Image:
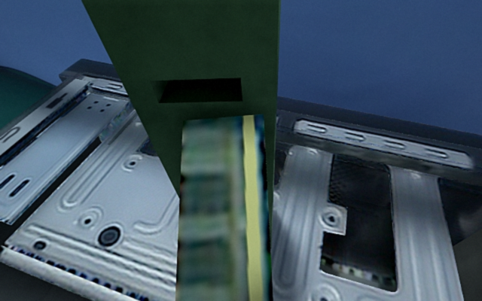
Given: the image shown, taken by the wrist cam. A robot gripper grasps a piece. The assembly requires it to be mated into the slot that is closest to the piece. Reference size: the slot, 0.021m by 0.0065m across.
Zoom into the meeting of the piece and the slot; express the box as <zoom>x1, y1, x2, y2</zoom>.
<zoom>80, 21, 360, 301</zoom>
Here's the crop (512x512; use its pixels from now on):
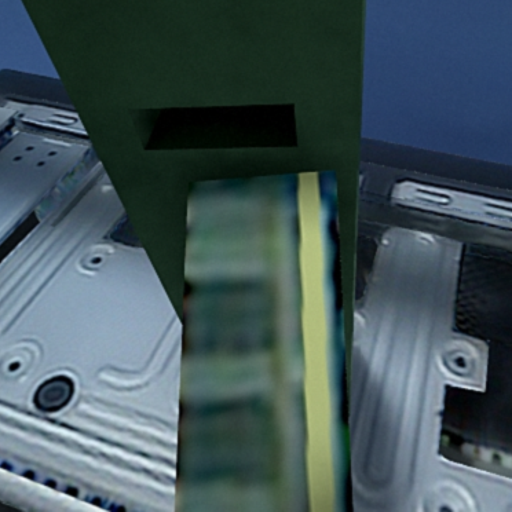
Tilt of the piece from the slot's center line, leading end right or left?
Left
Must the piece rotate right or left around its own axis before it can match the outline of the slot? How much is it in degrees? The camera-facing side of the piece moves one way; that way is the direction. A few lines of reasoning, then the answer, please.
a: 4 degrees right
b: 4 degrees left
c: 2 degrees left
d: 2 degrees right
Across its leading end, its midline runs from (192, 184) to (336, 174)
Matched to the slot, that would run from (191, 183) to (336, 175)
So it's rolled about 2° left
Answer: d
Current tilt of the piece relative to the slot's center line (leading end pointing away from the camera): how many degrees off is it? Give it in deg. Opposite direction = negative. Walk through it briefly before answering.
If it were straight, the piece would be seen about 43° from end-on
It's seen about 67° from end-on
Its rear end leans 67 - 43 = 24° away from the camera, so its leading end points toward the camera
Answer: -24
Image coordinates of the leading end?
(263, 179)
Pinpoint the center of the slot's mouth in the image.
(214, 128)
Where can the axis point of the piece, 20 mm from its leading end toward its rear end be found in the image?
(265, 356)
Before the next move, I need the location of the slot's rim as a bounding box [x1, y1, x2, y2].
[127, 103, 297, 150]
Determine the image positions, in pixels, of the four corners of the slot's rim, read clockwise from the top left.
(127, 109), (293, 103), (297, 146), (144, 150)
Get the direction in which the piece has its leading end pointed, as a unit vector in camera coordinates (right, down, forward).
[-0.03, -0.96, 0.27]
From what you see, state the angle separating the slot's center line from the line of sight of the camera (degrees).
38
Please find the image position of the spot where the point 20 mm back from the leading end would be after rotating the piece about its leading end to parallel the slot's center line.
(240, 331)
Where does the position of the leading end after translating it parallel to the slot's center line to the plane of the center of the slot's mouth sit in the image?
(270, 132)
